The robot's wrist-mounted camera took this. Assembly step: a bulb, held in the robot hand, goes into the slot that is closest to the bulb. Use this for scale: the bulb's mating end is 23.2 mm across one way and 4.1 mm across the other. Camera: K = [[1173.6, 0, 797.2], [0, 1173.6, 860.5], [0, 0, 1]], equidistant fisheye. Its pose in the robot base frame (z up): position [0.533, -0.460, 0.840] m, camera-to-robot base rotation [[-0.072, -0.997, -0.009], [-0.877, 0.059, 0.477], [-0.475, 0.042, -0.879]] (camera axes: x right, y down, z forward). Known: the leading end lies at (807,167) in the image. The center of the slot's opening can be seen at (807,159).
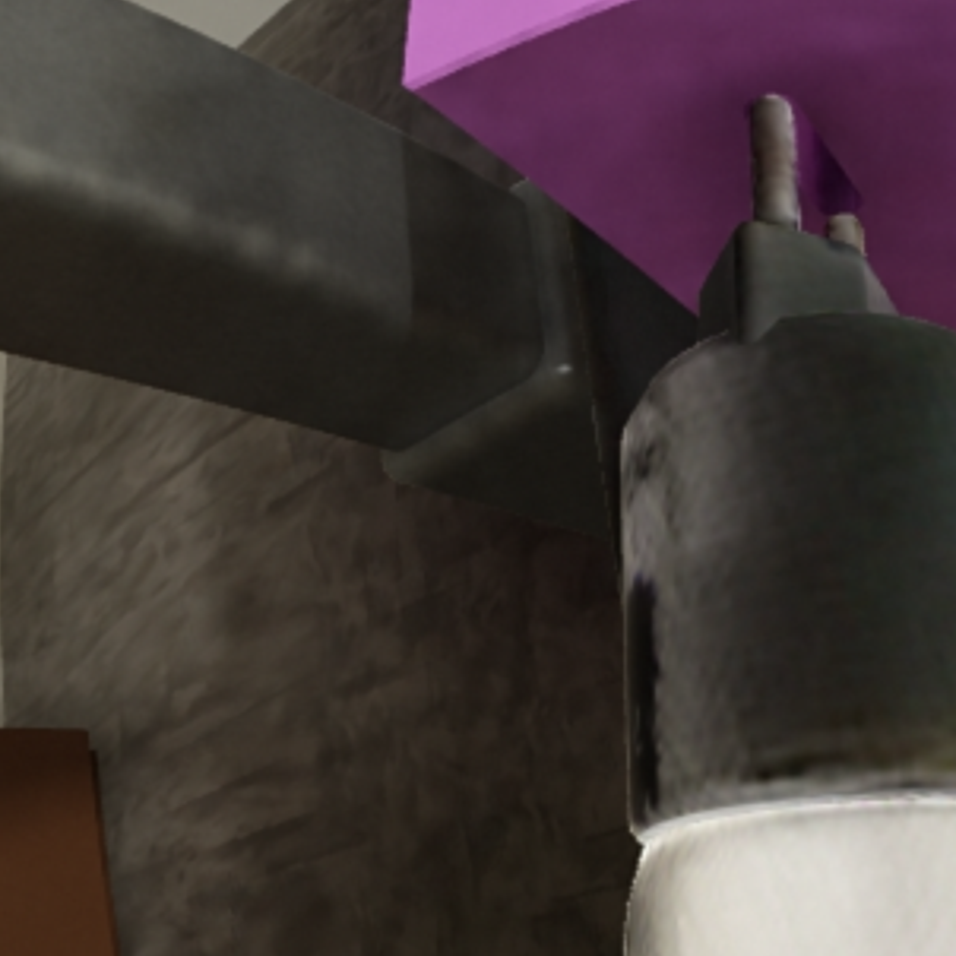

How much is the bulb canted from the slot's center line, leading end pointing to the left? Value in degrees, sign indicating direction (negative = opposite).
-0.4
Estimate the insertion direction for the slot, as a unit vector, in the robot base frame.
[1.00, 0.00, 0.00]
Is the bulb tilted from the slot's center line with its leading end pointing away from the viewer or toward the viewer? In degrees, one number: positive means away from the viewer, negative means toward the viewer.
7.9
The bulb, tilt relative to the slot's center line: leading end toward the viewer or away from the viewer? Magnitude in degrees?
Away, 7.9 degrees
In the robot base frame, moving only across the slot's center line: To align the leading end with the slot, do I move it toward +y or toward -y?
+y
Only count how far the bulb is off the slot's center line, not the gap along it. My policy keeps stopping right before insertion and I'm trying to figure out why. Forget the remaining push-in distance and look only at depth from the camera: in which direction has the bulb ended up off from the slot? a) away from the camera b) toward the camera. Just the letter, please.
b
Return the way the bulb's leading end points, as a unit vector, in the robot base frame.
[0.99, 0.05, -0.13]
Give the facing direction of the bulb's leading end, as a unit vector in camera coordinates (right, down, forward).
[-0.06, -0.99, 0.13]
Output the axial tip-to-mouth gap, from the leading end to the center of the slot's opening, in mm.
3 mm
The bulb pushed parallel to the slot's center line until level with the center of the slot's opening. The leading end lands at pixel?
(805,144)
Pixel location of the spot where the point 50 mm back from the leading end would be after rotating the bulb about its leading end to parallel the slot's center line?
(852,687)
